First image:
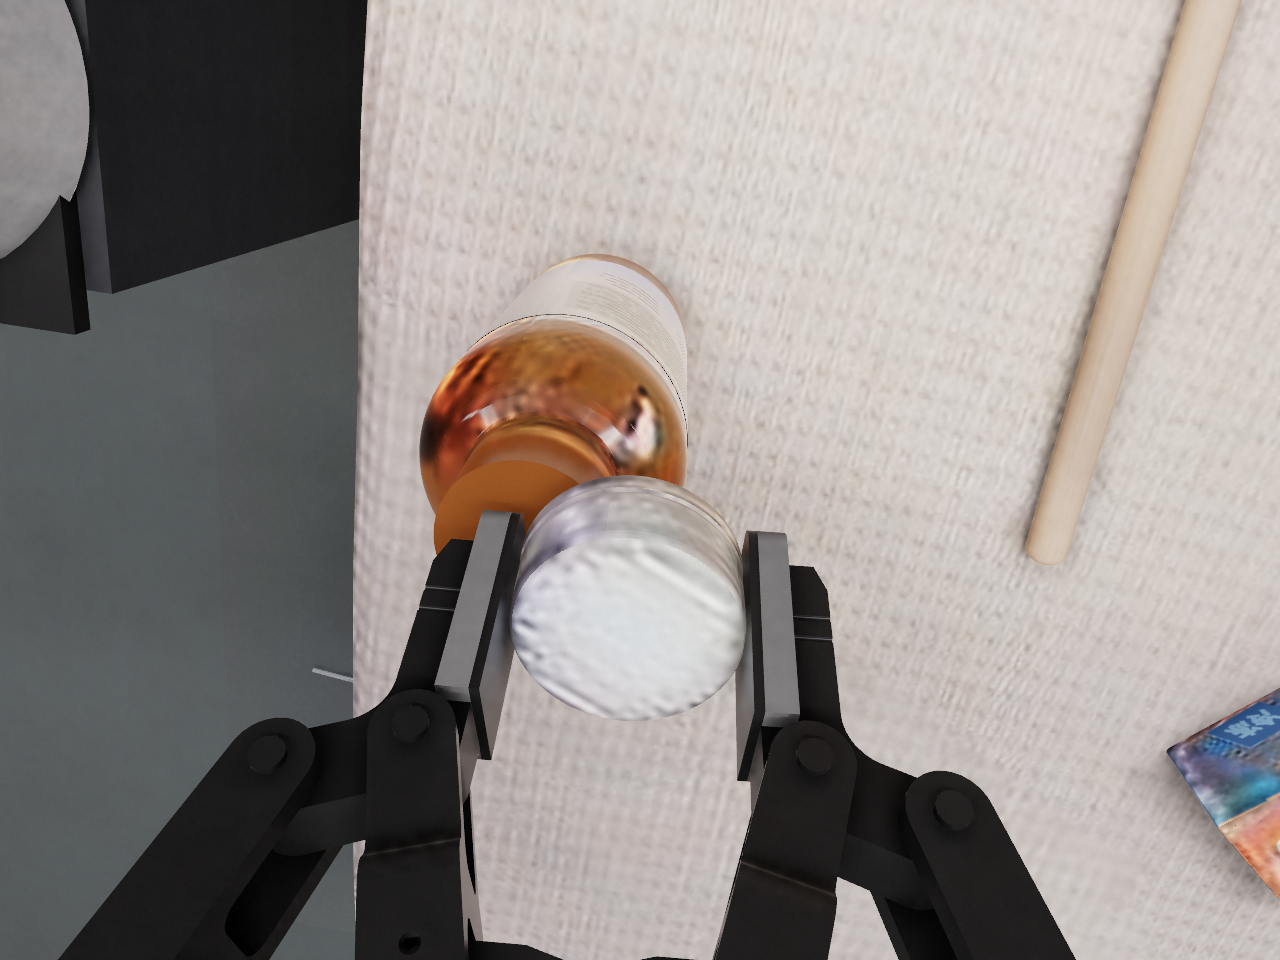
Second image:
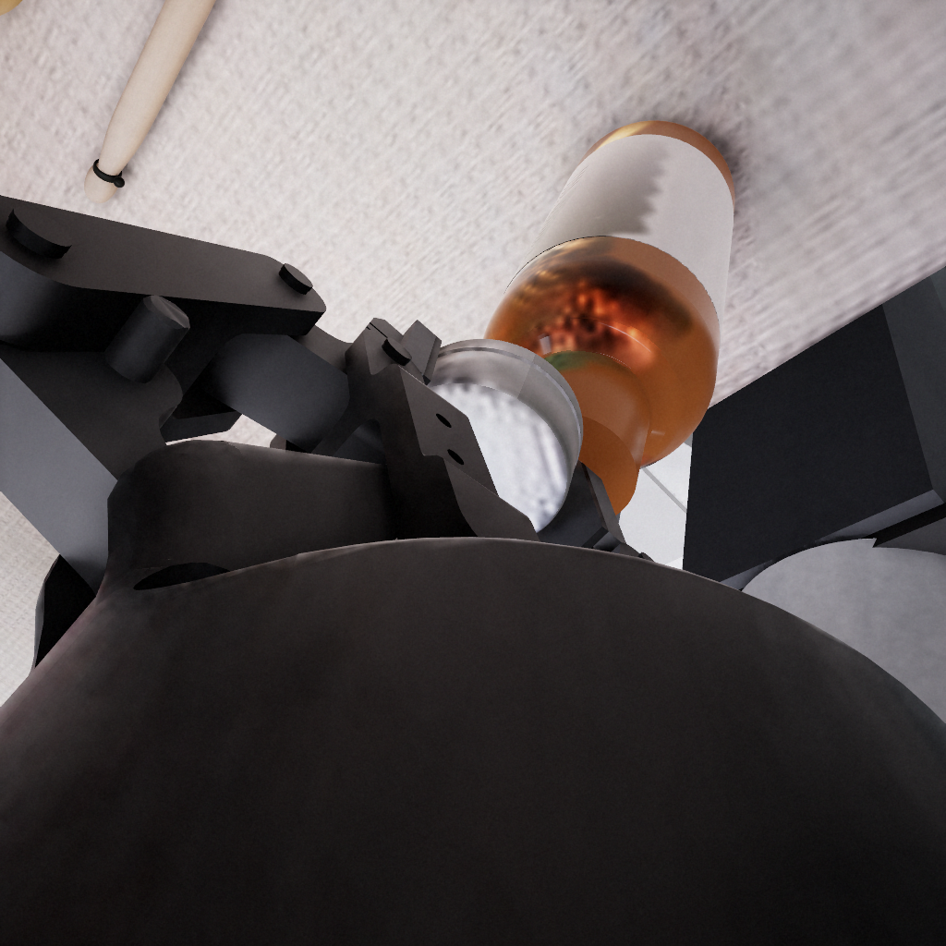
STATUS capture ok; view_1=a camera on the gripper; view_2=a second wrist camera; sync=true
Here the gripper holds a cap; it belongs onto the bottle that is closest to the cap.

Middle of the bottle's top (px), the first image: (521, 543)
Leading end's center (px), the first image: (631, 571)
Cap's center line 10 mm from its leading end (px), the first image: (627, 604)
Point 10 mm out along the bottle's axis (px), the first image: (510, 568)
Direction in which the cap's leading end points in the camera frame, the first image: [0.06, -0.49, 0.87]
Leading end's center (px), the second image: (488, 425)
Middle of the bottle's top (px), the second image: (561, 472)
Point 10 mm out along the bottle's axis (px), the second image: (553, 501)
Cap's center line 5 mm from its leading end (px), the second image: (484, 437)
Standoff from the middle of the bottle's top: 5.1 mm
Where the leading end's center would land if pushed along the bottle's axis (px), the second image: (494, 412)
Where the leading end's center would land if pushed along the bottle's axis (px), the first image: (633, 558)

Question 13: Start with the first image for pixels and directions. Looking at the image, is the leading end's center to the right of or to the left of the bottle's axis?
Right

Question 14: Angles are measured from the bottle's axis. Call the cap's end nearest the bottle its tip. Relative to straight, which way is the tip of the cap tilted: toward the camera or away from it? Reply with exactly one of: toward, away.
toward

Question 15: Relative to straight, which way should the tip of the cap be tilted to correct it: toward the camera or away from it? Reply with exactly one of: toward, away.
away

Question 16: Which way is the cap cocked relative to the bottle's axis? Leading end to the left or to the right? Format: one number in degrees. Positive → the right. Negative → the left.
-3

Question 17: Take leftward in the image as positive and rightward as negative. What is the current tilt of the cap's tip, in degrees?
3°

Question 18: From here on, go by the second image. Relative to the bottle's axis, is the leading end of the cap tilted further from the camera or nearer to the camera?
Further
